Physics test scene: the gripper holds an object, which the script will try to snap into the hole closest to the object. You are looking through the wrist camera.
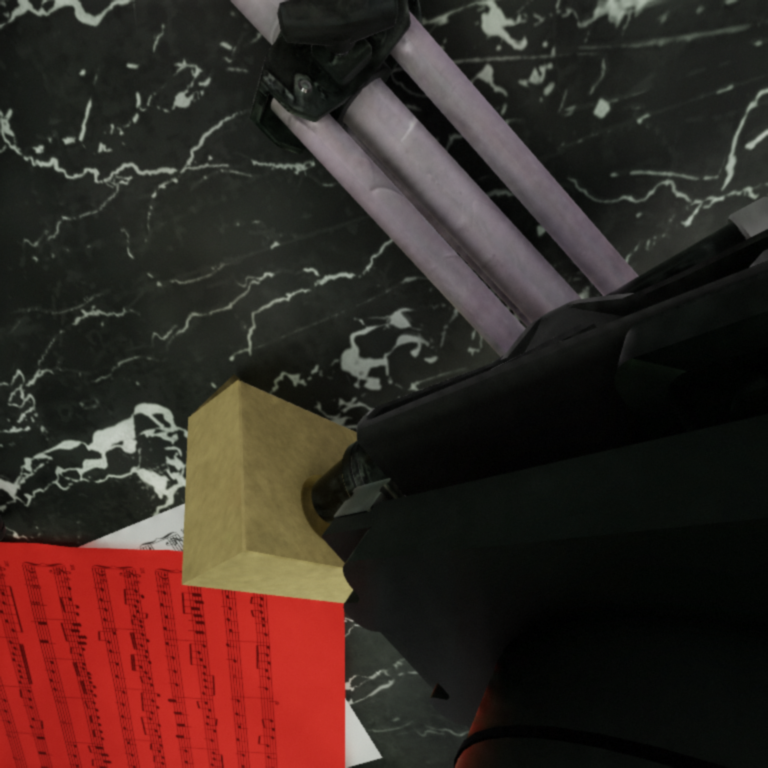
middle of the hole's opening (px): (327, 508)
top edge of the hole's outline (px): (311, 475)
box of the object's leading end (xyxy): [308, 479, 344, 525]
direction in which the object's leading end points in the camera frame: [-0.73, 0.44, 0.52]
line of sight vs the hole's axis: 52 degrees
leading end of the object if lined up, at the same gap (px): (330, 506)
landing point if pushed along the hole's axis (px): (323, 503)

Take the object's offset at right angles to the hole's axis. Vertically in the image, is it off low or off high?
High

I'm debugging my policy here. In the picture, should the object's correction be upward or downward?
Downward

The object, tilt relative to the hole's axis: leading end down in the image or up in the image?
up

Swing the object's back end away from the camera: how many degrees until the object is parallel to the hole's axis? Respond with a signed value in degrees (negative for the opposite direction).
+5

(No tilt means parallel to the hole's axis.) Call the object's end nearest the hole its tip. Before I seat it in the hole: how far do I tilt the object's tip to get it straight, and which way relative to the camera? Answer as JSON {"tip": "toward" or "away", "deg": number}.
{"tip": "toward", "deg": 5}
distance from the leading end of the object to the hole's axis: 2.3 mm
